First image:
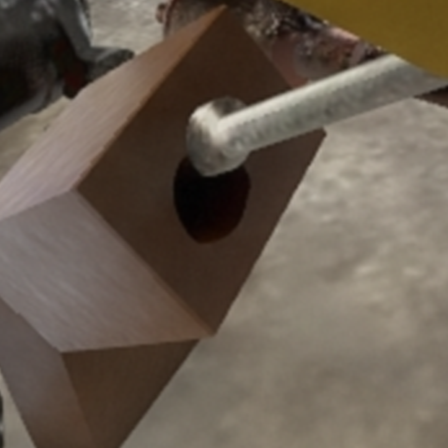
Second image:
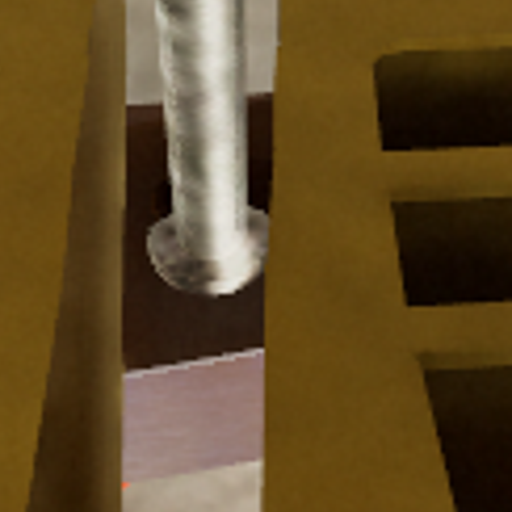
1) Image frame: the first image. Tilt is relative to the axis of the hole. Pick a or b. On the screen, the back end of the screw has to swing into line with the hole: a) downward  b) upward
b

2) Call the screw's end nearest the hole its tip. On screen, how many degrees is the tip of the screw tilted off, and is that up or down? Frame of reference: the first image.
1.9°, up

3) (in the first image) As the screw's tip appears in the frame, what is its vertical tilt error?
Tip tilted up

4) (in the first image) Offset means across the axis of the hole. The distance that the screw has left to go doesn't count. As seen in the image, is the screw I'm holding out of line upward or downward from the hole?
upward
